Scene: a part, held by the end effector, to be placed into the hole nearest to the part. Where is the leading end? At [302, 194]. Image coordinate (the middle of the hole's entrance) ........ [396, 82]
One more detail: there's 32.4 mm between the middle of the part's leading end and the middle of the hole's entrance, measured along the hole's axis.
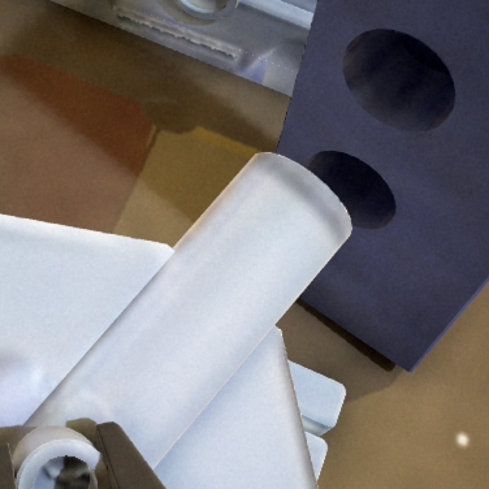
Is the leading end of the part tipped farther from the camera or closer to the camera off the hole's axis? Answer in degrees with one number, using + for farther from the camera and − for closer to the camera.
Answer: -13
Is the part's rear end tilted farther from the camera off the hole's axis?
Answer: Yes
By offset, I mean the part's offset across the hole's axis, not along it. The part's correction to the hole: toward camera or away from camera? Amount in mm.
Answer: Toward camera, 2 mm.
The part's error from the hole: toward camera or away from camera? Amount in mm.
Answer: Away from camera, 2 mm.
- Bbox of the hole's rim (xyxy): [342, 28, 455, 132]
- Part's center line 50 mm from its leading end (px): [125, 400]
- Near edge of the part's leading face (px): [318, 176]
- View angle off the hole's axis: 47°
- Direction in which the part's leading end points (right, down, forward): [0.65, -0.74, 0.14]
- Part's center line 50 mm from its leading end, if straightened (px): [132, 391]
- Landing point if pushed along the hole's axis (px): [393, 88]
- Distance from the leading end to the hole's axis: 2 mm
